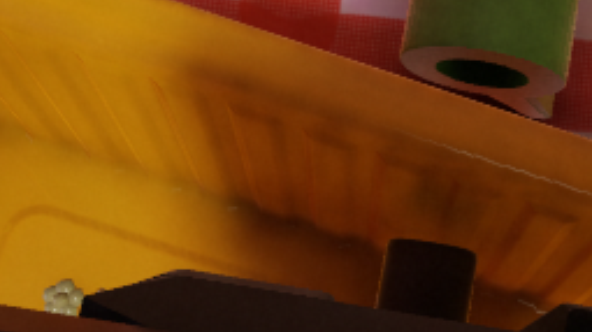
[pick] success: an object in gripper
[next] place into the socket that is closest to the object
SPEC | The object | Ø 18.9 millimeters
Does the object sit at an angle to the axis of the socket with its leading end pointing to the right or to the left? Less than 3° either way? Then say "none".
none
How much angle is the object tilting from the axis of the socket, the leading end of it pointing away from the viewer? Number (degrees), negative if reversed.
3.5
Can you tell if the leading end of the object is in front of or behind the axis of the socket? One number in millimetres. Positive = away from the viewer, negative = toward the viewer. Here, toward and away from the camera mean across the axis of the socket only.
-5.9
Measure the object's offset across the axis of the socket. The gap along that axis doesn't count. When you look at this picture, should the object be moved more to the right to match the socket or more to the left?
right
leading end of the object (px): (433, 244)
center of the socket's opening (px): (482, 74)
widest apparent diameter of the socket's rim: 95 px
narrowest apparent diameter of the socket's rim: 25 px
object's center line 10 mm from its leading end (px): (425, 293)
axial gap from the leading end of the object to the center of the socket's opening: 38.6 mm
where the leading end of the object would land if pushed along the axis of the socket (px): (464, 64)
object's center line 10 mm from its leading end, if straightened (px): (424, 293)
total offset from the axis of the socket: 7.2 mm
